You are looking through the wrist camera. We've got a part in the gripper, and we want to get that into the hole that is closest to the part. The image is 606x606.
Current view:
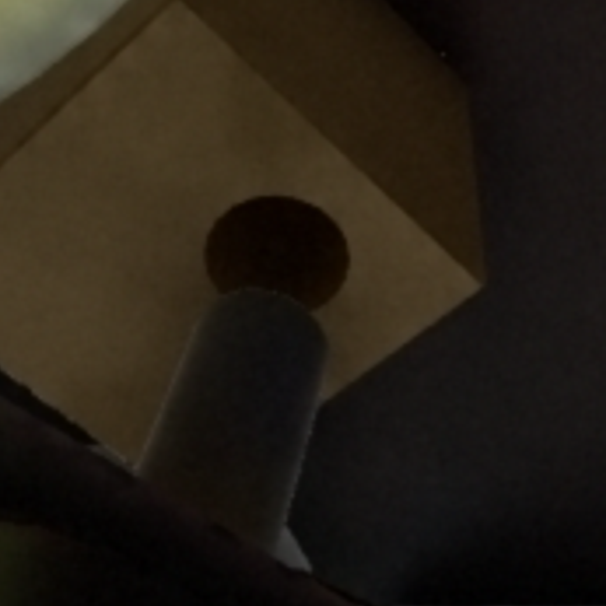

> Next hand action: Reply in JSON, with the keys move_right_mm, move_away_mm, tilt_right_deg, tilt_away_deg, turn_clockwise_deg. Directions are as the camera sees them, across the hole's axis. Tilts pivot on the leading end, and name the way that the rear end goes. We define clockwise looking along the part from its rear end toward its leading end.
{"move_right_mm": 0.6, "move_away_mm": -4.5, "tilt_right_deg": 8, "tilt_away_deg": 1, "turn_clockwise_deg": 0}

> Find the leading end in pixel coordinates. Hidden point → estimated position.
x=262, y=344

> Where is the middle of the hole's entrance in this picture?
x=276, y=258

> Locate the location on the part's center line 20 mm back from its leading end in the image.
x=216, y=481

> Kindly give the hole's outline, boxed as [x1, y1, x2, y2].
[204, 196, 349, 317]

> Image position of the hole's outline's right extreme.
x=350, y=265

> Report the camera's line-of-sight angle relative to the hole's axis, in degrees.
33.7 degrees

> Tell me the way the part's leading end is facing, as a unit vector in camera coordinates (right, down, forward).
[0.16, -0.61, 0.77]

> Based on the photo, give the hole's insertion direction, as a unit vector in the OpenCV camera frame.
[0.02, -0.65, 0.76]

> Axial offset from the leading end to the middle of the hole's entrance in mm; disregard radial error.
7.6 mm

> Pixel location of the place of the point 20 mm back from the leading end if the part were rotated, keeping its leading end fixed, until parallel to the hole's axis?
x=249, y=490

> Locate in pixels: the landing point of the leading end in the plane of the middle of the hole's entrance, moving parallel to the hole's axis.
x=267, y=296
